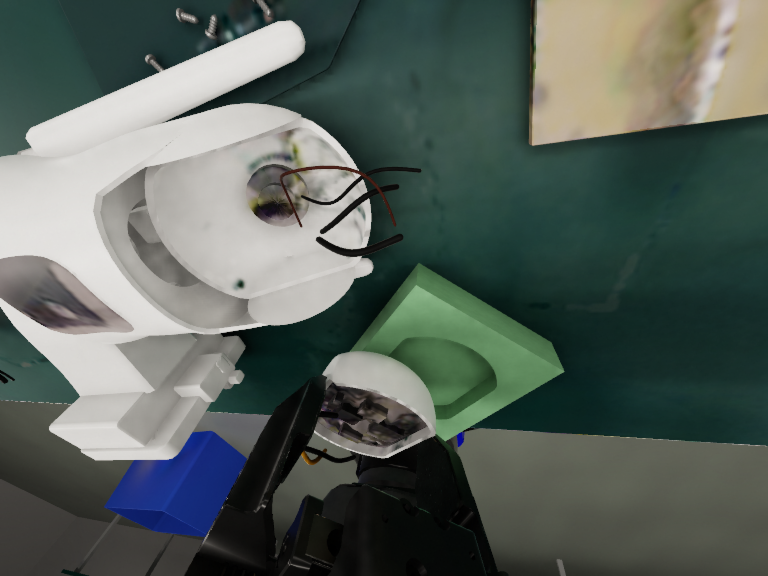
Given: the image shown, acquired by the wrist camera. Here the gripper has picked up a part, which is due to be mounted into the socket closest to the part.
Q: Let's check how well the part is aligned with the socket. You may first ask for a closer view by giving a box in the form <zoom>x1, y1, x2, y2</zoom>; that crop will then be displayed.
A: <zoom>220, 190, 570, 540</zoom>
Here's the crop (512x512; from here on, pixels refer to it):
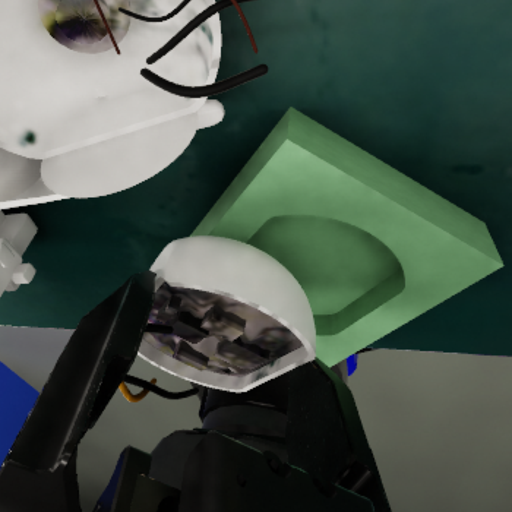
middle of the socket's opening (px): (306, 282)
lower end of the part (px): (226, 280)
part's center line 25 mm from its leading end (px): (210, 336)
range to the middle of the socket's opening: 19.1 cm
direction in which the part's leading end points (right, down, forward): [0.21, -0.62, 0.76]
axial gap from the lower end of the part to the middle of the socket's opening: 0.59 cm
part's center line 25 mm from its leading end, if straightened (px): (214, 334)
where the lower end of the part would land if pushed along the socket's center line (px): (228, 268)
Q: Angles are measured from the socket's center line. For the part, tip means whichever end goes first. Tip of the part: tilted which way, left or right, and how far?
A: 3° to the right
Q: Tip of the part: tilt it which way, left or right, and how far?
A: 3° to the left
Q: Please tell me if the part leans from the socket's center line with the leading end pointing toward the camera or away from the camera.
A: toward
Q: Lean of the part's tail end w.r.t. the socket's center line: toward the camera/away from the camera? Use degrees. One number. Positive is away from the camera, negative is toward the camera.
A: 4
